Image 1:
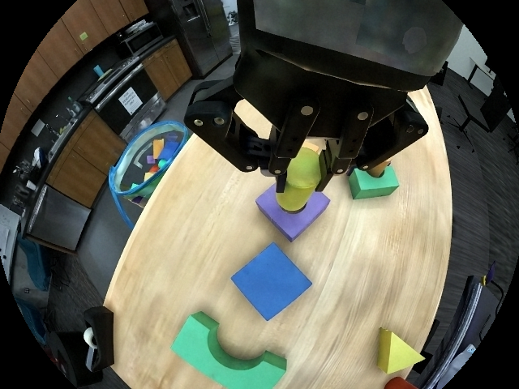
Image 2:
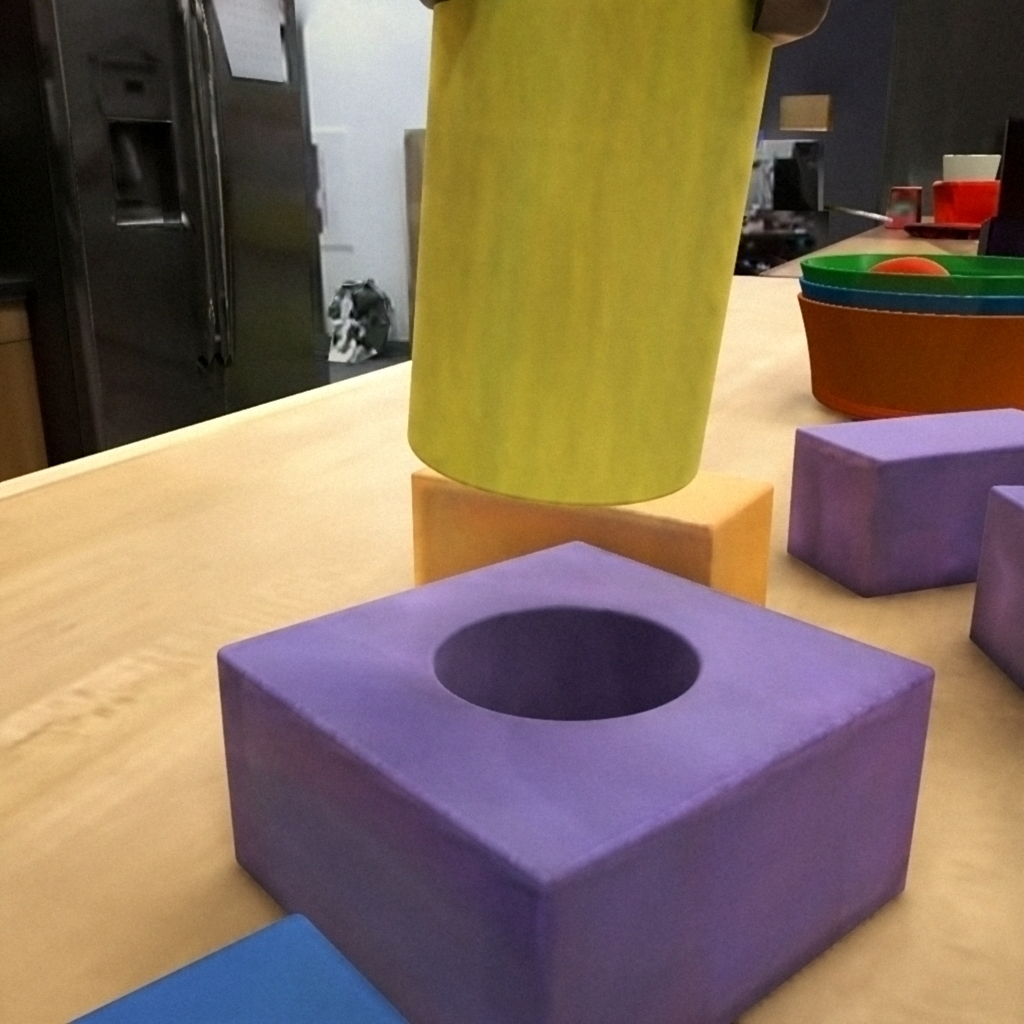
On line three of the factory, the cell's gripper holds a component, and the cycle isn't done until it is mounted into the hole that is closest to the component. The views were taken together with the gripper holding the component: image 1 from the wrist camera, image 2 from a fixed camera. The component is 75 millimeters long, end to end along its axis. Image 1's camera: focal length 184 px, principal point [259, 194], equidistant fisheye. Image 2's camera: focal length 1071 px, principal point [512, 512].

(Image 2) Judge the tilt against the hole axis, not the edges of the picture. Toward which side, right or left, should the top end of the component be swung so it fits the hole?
left
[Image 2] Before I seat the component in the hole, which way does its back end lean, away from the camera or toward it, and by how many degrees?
Toward the camera, by 5 degrees.
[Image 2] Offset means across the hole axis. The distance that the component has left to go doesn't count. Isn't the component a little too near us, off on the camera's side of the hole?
Yes
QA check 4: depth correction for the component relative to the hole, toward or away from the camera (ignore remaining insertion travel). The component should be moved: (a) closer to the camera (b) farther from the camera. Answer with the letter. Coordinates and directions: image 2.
b
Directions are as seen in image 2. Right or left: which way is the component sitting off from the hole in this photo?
left
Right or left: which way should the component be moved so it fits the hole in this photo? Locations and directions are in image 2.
right
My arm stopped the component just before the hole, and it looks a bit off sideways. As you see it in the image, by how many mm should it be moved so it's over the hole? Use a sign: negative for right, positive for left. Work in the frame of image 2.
-2 mm
